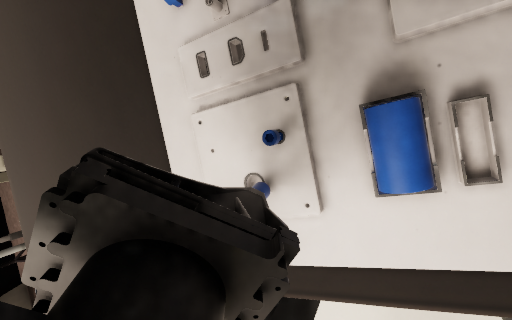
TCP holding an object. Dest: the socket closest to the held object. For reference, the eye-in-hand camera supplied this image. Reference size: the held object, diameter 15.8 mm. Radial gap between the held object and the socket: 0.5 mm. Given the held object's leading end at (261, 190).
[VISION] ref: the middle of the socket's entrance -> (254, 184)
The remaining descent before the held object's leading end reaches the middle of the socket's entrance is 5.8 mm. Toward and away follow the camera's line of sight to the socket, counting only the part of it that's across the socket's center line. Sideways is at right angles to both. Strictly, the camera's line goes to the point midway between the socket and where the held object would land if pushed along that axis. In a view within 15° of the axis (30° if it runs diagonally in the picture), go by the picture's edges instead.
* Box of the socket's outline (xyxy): [246, 174, 262, 193]
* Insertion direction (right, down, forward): [0.43, -0.14, 0.89]
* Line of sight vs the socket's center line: 29°
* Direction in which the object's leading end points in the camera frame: [0.32, -0.21, 0.92]
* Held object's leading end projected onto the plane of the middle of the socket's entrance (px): (264, 188)
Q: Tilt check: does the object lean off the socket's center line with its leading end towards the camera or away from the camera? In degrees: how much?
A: Unclear from this view: probably between 19° towards and 9° away. A closer look or another angle would help.
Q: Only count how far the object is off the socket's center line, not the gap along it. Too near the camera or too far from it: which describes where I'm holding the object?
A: Too near the camera.
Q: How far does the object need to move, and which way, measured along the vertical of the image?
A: 7.9 mm toward the top
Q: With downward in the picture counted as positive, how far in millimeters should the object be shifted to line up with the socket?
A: -7.9 mm
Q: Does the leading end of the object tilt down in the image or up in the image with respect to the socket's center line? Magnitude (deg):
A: Unclear from this view: probably between 28° up and 0°. I'd look again from closer, or from another side.
